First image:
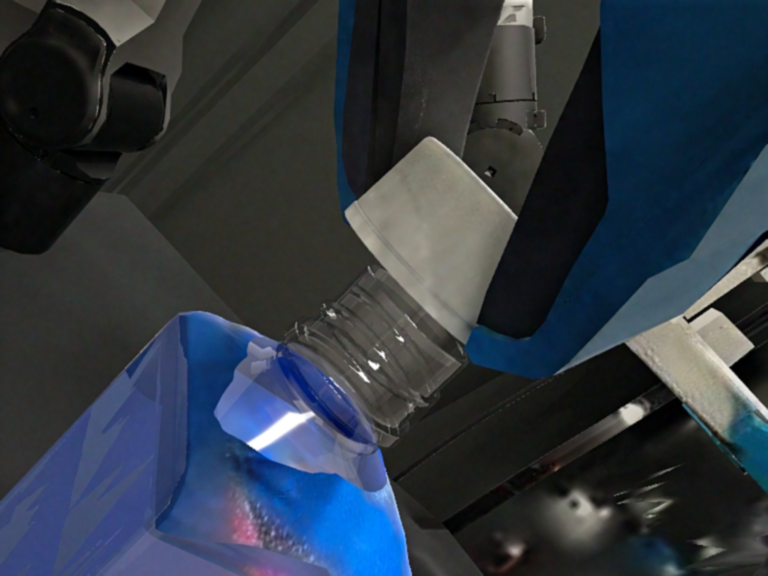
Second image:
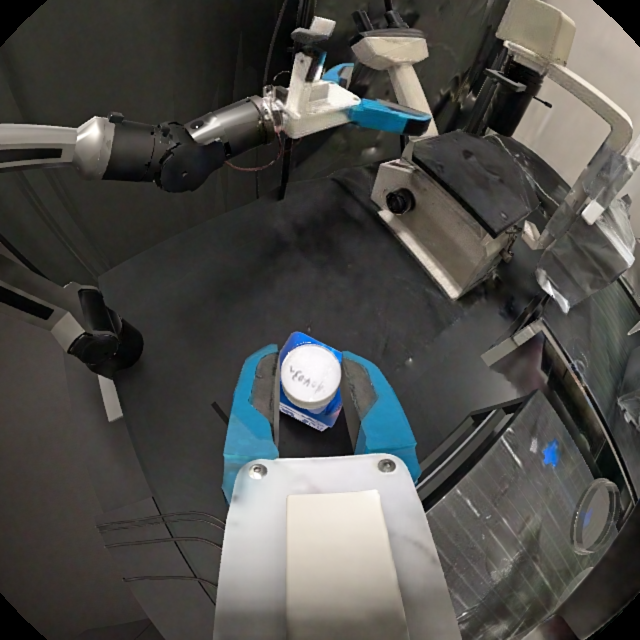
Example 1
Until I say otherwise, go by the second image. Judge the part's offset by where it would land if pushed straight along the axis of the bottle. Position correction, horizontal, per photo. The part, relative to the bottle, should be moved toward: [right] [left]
Left

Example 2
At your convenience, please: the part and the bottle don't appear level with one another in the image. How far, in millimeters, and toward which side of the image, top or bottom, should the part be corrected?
Toward the top, 15.5 mm
